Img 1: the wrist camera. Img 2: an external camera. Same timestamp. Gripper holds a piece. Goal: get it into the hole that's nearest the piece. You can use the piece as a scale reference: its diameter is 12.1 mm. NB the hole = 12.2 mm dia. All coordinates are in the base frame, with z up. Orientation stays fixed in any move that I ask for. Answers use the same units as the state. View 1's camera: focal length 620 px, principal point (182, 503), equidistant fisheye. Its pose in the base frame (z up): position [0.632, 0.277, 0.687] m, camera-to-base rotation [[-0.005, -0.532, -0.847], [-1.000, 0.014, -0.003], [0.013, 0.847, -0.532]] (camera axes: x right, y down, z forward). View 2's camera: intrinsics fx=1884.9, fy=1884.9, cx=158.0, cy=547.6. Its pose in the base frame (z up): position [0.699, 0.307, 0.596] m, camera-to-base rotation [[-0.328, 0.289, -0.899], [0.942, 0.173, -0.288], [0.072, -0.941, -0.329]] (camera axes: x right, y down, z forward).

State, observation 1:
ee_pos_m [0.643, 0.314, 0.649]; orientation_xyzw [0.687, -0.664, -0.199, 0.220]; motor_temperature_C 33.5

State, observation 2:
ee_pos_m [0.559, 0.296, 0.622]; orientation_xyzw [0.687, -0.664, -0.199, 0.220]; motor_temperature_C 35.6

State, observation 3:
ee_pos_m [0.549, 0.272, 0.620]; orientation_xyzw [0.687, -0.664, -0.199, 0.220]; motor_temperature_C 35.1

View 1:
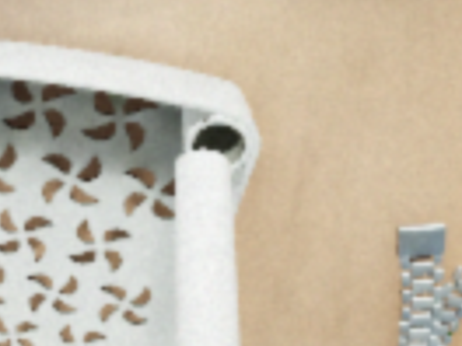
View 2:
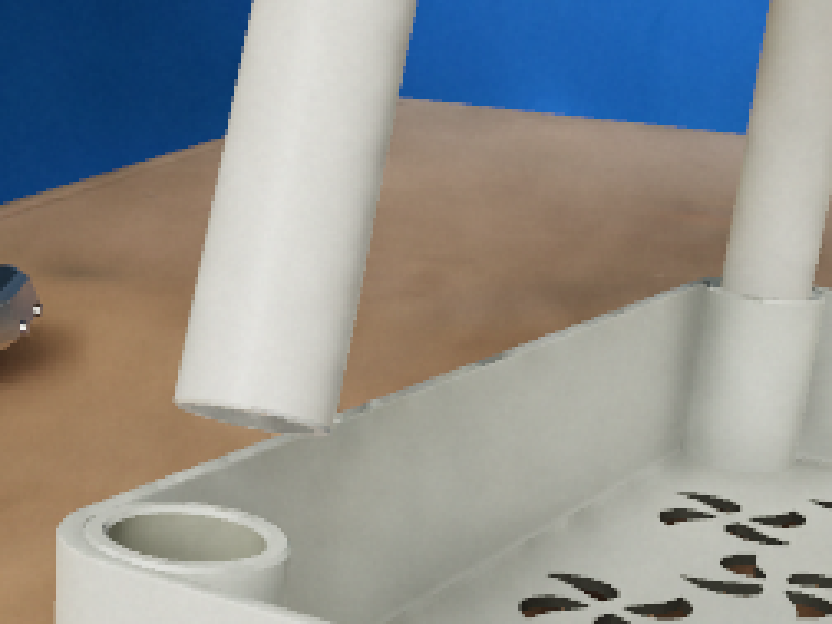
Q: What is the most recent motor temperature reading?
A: 35.1 C
